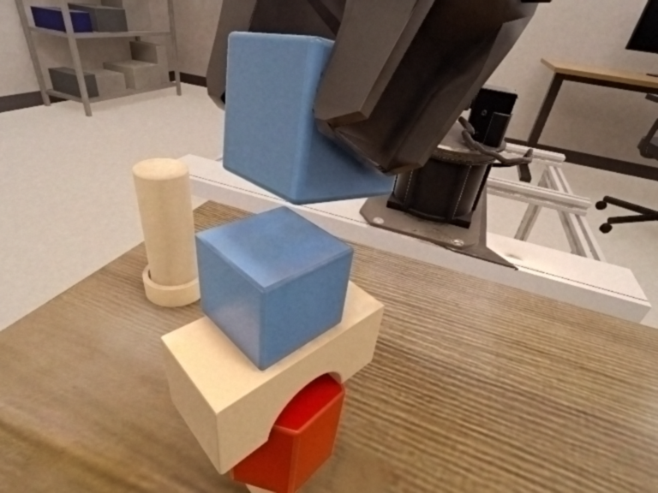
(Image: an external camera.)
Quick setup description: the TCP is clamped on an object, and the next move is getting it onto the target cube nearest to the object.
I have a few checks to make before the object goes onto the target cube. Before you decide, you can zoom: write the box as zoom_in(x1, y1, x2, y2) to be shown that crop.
zoom_in(60, 0, 460, 400)
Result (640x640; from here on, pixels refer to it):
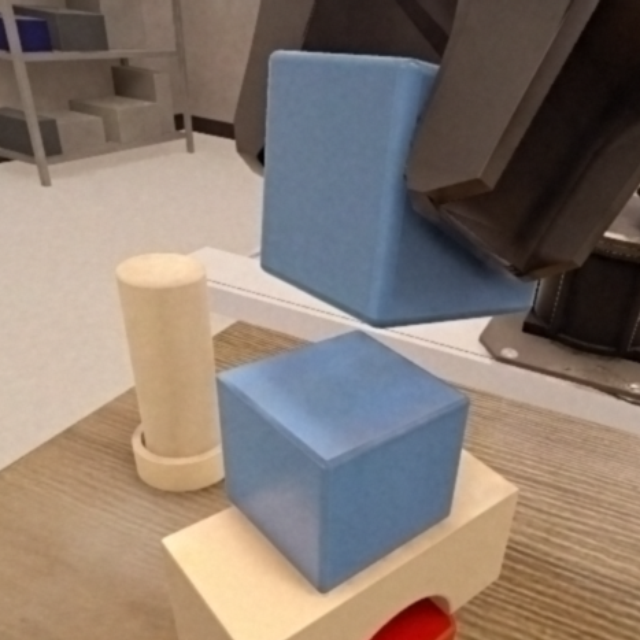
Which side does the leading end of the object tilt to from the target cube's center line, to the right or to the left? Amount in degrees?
Left, 3 degrees
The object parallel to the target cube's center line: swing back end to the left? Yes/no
Yes
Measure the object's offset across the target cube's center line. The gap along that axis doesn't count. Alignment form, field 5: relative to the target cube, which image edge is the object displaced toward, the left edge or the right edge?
Right edge
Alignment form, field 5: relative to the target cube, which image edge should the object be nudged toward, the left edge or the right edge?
Left edge
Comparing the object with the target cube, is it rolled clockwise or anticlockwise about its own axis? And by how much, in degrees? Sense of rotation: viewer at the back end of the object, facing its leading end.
Clockwise, 3 degrees
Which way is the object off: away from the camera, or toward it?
away
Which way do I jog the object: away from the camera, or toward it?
toward
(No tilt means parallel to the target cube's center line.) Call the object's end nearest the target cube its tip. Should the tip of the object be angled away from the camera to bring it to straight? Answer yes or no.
yes
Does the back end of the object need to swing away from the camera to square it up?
No
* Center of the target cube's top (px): x=344, y=384
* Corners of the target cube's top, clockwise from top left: x=211, y=371, x=359, y=325, x=475, y=397, x=323, y=469
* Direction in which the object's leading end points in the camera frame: [-0.16, 0.91, 0.39]
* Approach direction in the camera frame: [-0.11, 0.83, 0.54]
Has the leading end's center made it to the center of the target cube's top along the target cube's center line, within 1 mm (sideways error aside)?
No
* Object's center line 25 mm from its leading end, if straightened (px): x=413, y=111
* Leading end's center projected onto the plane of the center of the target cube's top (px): x=388, y=383
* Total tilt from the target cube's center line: 10 degrees
